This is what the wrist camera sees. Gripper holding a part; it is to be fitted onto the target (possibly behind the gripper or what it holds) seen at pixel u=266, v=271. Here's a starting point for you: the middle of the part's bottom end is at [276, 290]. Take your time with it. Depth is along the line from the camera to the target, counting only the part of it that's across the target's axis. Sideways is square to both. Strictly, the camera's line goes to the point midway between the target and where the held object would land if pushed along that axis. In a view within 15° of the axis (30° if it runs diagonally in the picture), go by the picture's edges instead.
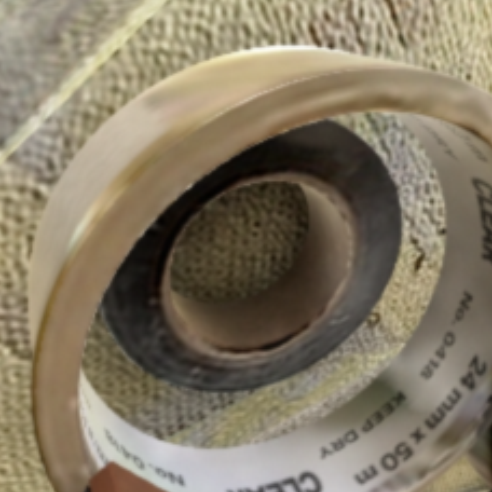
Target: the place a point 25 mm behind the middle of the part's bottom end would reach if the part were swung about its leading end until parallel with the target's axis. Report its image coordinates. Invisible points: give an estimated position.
[337, 367]

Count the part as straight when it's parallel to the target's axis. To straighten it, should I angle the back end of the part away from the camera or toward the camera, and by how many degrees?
Away from the camera, 5 degrees

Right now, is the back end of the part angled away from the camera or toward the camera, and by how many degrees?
Toward the camera, 5 degrees

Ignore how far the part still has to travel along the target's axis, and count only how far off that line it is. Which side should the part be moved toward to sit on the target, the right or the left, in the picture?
right

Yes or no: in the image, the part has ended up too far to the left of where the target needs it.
Yes

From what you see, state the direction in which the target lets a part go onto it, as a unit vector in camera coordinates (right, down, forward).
[-0.40, -0.48, 0.78]

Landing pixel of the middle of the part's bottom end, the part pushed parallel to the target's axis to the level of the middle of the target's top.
[264, 273]

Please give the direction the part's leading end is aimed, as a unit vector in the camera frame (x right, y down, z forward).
[-0.37, -0.43, 0.83]

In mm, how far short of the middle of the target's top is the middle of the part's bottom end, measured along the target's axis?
6.6 mm

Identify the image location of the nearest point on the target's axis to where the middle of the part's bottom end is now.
[279, 287]
